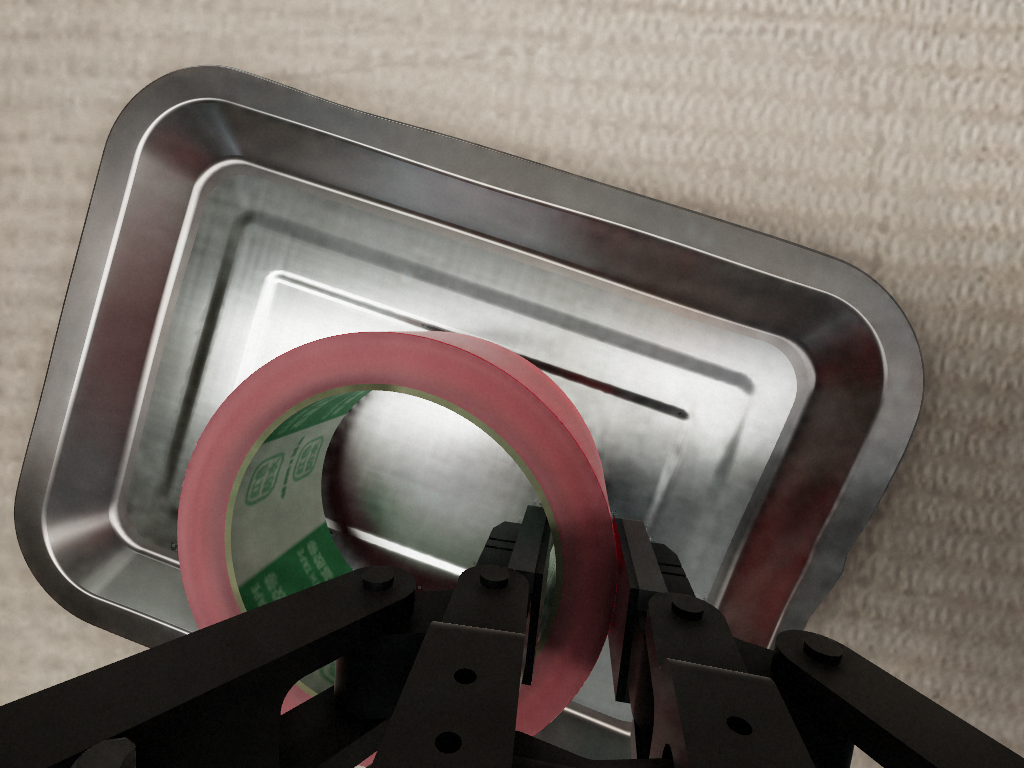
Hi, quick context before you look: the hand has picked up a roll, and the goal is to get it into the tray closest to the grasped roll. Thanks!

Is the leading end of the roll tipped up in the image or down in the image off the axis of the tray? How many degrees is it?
up, 1°
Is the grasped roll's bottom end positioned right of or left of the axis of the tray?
right
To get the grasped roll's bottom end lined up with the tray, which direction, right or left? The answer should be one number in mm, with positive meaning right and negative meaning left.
-3.3
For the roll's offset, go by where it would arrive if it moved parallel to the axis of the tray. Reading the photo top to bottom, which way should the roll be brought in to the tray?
Toward the top
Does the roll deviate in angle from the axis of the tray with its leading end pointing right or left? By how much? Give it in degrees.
right, 3°
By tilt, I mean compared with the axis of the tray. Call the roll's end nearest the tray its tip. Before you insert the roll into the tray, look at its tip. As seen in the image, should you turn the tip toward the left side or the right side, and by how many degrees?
The left side, 3 degrees
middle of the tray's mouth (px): (429, 457)
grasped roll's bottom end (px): (436, 497)
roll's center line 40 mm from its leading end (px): (390, 553)
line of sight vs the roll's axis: 24°
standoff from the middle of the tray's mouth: 4.5 mm
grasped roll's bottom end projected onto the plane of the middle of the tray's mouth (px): (440, 493)
